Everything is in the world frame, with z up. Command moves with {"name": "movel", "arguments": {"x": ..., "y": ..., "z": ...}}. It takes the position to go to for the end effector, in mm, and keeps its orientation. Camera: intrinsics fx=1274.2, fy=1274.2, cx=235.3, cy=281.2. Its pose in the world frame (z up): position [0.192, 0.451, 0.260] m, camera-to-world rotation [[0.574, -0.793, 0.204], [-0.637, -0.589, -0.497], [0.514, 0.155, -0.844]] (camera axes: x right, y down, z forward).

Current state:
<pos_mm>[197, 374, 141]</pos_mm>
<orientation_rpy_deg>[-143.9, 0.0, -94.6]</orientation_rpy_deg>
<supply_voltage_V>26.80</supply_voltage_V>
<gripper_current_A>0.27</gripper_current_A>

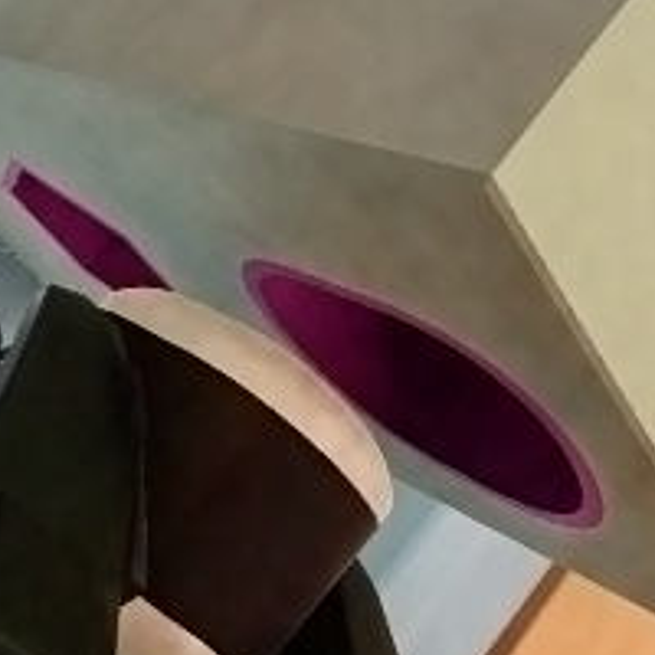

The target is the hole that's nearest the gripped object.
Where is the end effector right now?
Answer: [197, 374, 141]

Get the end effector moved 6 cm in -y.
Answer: {"name": "movel", "arguments": {"x": 197, "y": 314, "z": 141}}
